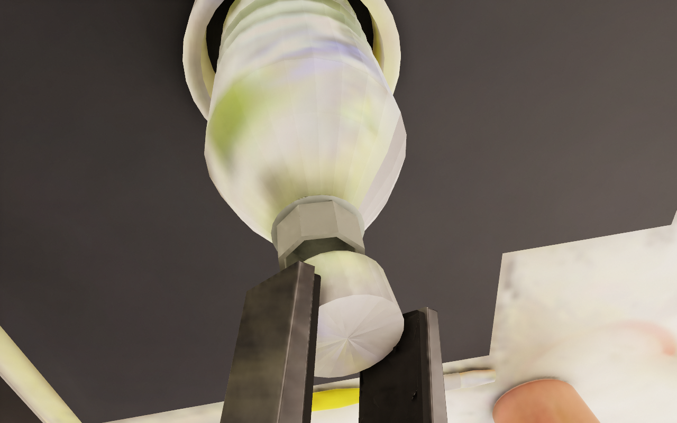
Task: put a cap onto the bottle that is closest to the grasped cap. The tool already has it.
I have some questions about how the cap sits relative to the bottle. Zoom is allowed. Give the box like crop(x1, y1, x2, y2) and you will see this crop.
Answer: crop(250, 200, 450, 400)
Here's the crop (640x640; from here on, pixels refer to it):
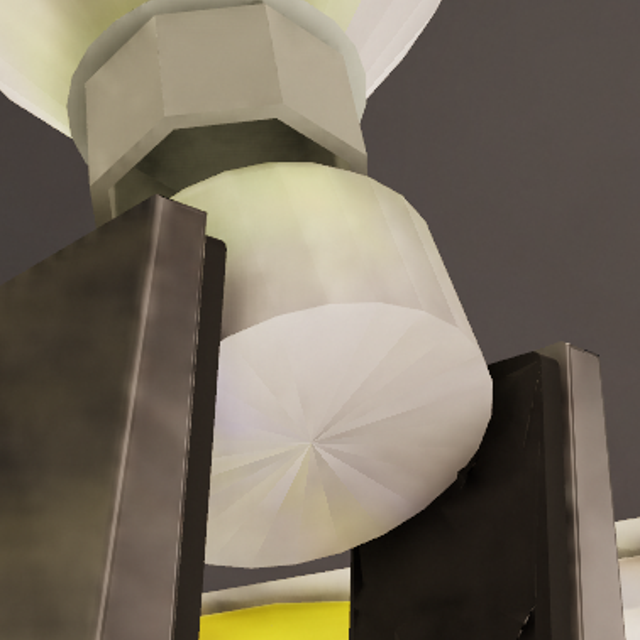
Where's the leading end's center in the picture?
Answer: (256, 287)
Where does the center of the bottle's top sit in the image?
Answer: (230, 212)
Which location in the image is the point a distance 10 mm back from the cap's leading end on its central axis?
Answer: (288, 378)
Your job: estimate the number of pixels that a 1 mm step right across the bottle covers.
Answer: 12.5
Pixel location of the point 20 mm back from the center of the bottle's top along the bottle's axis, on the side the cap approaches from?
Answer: (257, 410)
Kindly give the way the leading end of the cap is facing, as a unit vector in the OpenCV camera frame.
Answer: [-0.25, -0.57, 0.78]
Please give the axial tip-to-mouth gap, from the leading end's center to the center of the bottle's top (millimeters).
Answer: 3.8
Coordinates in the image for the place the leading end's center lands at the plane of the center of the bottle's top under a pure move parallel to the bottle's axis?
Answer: (251, 252)
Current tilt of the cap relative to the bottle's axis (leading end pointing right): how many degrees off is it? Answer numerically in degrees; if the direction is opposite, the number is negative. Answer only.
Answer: -8
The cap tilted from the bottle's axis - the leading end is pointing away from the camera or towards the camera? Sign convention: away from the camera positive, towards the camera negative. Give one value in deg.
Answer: +1
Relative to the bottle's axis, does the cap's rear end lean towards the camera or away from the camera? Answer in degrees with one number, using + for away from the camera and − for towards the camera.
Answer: -1
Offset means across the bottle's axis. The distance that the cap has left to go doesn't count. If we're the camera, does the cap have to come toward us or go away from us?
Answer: toward us
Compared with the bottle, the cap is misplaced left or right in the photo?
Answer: Right
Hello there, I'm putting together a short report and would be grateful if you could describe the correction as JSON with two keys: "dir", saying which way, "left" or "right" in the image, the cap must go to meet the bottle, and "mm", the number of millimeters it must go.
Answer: {"dir": "left", "mm": 1.2}
